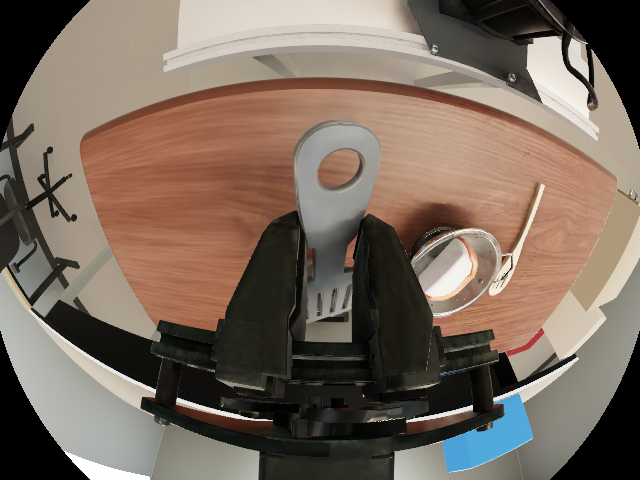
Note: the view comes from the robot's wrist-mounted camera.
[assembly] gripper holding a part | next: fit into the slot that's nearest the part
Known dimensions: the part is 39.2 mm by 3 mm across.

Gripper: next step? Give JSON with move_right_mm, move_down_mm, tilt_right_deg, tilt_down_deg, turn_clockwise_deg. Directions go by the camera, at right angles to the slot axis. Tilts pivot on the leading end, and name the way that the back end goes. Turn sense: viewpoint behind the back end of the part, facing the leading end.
{"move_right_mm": -7.1, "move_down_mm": -0.9, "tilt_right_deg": -2, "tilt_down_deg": 19, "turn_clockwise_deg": 20}
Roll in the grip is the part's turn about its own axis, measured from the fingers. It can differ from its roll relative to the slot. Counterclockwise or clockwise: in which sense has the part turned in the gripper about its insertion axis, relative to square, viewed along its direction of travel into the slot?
Counterclockwise
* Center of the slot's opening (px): (311, 316)
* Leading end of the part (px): (324, 316)
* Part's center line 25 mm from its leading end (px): (326, 293)
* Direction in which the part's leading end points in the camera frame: [-0.03, 0.69, 0.72]
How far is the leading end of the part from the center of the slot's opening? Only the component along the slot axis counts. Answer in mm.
Hard to tell from nearly end-on: about 0 to 14 mm. A side view would help.
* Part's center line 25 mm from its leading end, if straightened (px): (324, 311)
